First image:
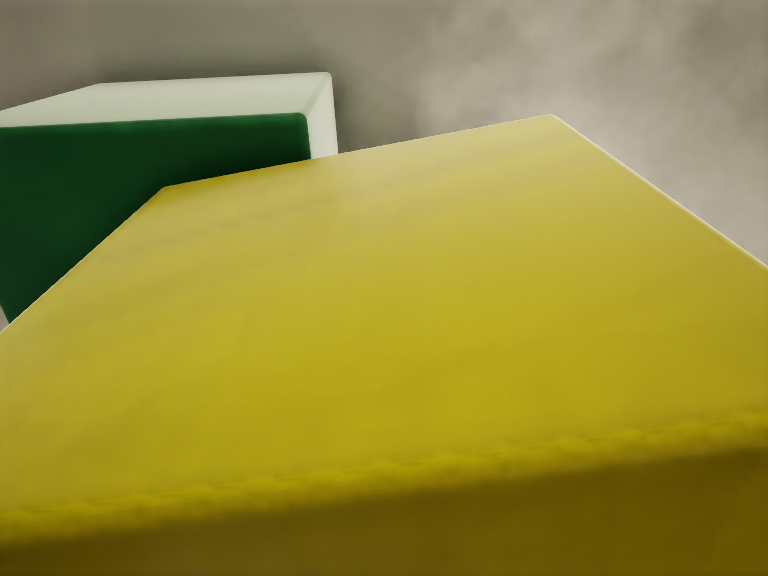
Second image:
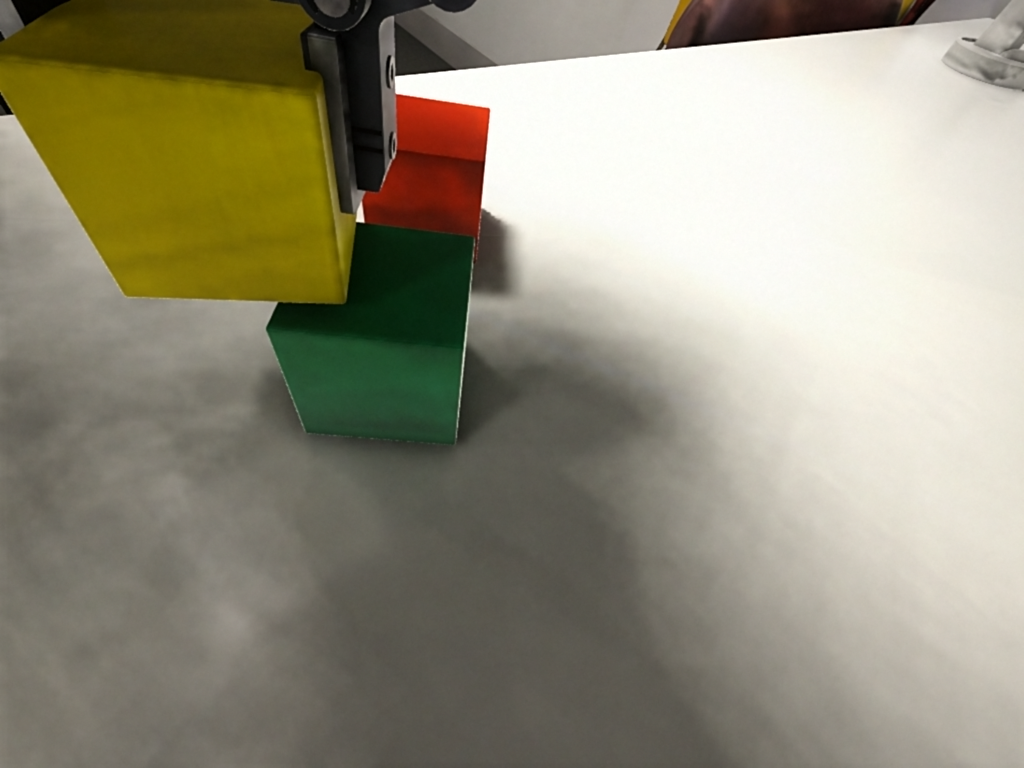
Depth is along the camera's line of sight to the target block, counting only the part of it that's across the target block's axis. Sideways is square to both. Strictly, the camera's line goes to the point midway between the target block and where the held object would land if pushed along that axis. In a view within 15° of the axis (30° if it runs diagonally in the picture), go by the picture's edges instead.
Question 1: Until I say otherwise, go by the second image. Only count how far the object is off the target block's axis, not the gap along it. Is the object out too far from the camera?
Yes
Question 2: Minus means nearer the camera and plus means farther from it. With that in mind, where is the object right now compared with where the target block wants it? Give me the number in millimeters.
+16 mm
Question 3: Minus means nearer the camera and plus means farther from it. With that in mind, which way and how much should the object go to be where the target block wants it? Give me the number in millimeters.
-16 mm
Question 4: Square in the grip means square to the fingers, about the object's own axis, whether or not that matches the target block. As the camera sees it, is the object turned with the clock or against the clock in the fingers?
against
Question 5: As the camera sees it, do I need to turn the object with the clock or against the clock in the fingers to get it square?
with
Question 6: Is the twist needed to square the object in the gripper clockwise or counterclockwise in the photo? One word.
clockwise
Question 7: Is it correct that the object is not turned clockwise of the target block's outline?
Yes
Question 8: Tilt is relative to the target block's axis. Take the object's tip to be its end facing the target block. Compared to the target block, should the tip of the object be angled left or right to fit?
Right.
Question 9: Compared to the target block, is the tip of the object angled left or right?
Left.
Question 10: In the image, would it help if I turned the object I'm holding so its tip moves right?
Yes
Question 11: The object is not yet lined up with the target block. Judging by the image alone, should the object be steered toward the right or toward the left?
Toward the right
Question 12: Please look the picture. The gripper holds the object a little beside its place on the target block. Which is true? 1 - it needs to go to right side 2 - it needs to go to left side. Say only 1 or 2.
1
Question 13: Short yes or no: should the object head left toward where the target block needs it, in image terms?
No
